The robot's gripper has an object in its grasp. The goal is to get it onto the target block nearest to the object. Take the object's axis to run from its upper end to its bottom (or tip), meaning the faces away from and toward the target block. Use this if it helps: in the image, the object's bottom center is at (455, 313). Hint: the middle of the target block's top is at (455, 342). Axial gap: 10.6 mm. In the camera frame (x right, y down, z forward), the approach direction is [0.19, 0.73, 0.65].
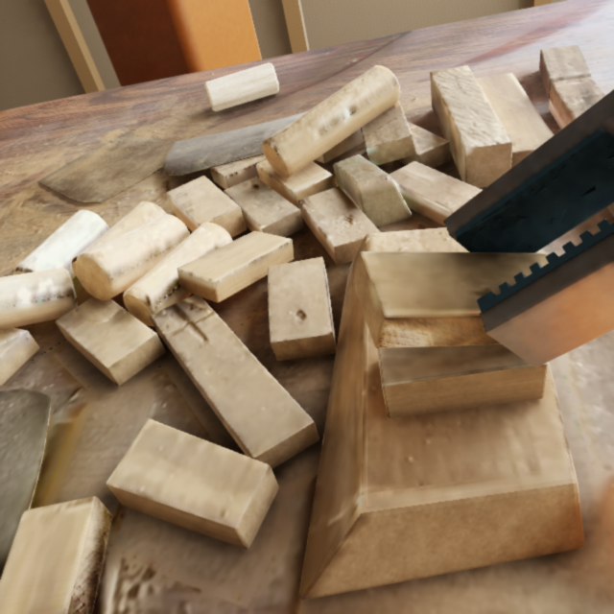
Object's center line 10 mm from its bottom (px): (466, 288)
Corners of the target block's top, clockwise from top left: (371, 324), (522, 301), (551, 363), (381, 387)
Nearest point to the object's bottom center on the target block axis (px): (454, 315)
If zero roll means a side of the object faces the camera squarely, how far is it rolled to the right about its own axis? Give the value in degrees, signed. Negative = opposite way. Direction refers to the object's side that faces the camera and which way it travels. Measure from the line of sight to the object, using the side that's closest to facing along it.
32
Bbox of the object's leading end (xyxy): [355, 283, 555, 348]
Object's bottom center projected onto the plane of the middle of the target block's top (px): (456, 341)
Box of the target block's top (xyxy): [371, 301, 551, 387]
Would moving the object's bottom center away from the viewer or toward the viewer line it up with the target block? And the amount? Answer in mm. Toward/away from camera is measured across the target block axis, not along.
Toward, 1 mm
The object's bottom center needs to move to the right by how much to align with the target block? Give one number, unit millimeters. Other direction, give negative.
0
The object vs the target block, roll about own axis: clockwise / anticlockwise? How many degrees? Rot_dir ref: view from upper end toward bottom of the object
Anticlockwise, 4 deg
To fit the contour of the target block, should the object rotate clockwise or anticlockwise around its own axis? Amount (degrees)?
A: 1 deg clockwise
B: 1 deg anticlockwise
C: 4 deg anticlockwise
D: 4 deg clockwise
D
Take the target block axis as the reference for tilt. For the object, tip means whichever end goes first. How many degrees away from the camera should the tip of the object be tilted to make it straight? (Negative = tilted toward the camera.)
-5°
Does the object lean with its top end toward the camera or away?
toward
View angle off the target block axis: 44 deg
